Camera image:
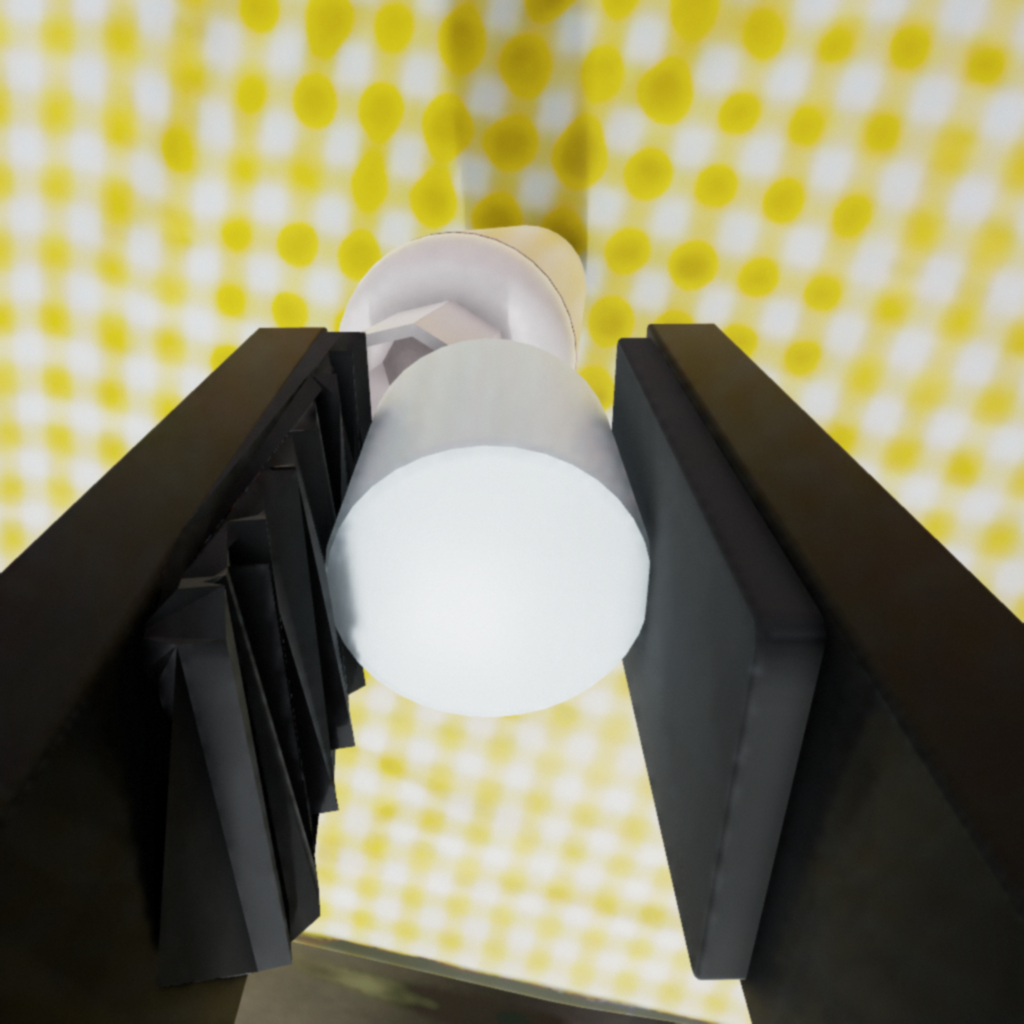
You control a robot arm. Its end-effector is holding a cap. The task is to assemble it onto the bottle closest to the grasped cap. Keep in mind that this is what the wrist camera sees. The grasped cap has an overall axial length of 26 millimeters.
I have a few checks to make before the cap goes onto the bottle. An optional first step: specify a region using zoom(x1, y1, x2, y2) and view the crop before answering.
zoom(300, 150, 880, 730)
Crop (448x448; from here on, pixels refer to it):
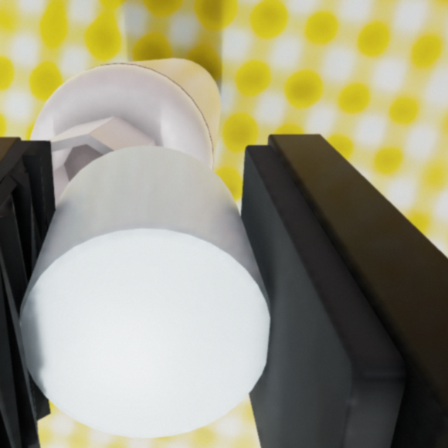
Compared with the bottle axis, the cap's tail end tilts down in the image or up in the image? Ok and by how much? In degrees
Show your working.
Leading end at x=147, y=237
20 mm back along its center line: x=146, y=313
If it were straight, that would be at x=121, y=293
The difference has a component of 20.3 px down in the image
At about 8.51 px/mm, that's 20.3 / 8.51 = 2.4 mm
Its tail end leans asin(2.4 / 20) = 7° that way, so its leading end points up in the image
Answer: 7° down
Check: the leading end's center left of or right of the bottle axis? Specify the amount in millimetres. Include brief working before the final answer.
Leading end at x=147, y=237, bottle at x=80, y=202
Gap along the axis ≈ 9.9 mm
Pushed straight on, it lands at x=156, y=217
Its miss has a component of 75.9 px right
Scale that way ≈ 6.46 px/mm
Offset = 75.9 / 6.46 = 11.7 mm
Answer: 11.7 mm right
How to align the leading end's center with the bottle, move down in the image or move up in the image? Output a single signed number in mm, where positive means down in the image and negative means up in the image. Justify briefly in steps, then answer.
Leading end at x=147, y=237, bottle at x=80, y=202
Gap along the axis ≈ 9.9 mm
Pushed straight on, it lands at x=156, y=217
Its miss has a component of 12.5 px down in the image
Scale that way ≈ 6.37 px/mm
Offset = 12.5 / 6.37 = 2.0 mm
Answer: -2.0
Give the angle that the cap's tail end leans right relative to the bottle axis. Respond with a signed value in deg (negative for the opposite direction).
+8
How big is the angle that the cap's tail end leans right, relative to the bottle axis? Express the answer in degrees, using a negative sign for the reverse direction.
+8
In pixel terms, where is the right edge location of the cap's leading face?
x=241, y=235
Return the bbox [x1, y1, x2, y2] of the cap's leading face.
[53, 145, 240, 316]
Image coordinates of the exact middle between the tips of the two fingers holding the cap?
x=146, y=243
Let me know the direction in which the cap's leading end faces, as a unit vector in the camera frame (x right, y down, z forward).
[-0.02, -0.48, 0.88]
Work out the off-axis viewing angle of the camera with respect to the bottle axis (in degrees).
20
